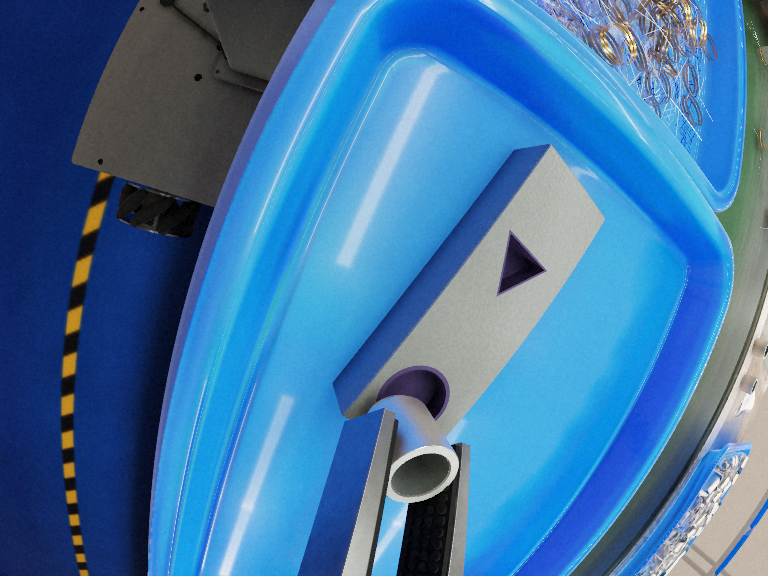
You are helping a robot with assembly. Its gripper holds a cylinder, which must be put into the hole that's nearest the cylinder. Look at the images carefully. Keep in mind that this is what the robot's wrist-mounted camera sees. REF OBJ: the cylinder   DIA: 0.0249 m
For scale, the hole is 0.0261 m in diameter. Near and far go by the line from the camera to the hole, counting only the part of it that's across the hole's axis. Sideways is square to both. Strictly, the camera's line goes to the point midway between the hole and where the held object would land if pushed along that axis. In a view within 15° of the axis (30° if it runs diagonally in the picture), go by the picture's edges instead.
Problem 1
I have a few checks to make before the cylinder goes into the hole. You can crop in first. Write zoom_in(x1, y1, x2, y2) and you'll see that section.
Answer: zoom_in(280, 330, 490, 540)
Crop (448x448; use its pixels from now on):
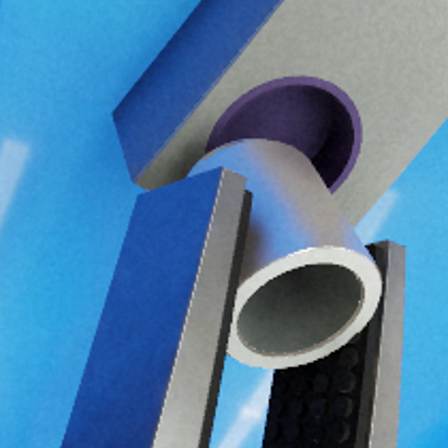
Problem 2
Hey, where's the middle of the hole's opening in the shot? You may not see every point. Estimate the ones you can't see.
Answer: (285, 151)
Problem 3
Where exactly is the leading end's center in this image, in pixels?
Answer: (241, 188)
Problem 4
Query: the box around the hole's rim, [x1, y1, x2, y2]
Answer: [213, 84, 354, 212]
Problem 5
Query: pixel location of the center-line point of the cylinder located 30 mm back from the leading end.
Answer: (299, 308)
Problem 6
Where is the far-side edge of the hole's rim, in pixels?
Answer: (313, 199)
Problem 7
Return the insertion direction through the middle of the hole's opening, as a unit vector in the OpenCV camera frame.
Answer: [-0.26, -0.22, 0.94]
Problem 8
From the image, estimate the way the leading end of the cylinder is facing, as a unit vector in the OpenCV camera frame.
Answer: [-0.25, -0.29, 0.92]
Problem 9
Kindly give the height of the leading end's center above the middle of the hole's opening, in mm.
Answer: 3.8 mm
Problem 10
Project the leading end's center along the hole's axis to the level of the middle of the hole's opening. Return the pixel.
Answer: (235, 177)
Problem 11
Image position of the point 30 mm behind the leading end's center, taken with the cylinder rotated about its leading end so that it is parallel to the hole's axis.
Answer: (301, 298)
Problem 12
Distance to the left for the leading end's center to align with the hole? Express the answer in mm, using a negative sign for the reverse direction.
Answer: -9.9
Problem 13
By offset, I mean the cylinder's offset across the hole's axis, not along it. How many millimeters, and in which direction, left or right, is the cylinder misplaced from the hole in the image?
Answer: 9.9 mm, left
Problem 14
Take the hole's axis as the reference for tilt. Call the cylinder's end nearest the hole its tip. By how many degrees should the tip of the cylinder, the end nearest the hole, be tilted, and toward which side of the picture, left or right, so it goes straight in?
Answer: 2° to the left
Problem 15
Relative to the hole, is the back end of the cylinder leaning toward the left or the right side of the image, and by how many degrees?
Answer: Toward the left side, 2 degrees
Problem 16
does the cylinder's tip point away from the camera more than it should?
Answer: no
